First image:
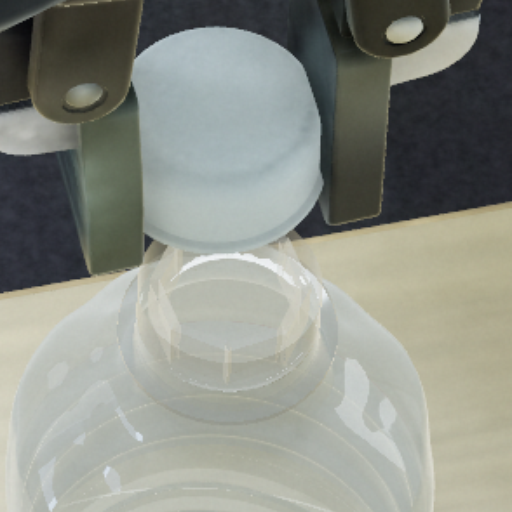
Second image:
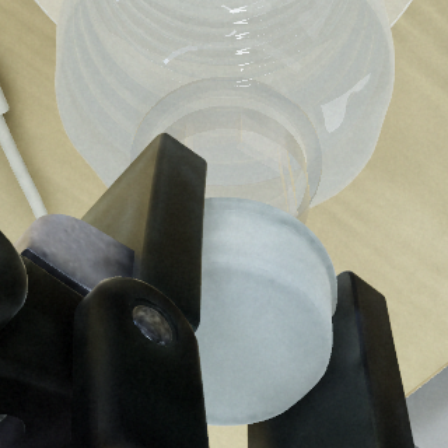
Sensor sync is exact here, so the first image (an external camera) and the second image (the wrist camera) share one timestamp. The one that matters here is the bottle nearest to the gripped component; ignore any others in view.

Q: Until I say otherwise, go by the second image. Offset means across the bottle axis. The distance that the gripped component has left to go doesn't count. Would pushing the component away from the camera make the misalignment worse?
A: No

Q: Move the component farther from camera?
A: Yes

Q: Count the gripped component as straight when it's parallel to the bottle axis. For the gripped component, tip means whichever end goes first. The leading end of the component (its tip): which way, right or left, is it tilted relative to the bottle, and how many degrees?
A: Right, 2°

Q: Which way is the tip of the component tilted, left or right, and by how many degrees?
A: Right, 2 degrees

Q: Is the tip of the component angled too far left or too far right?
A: Too far right
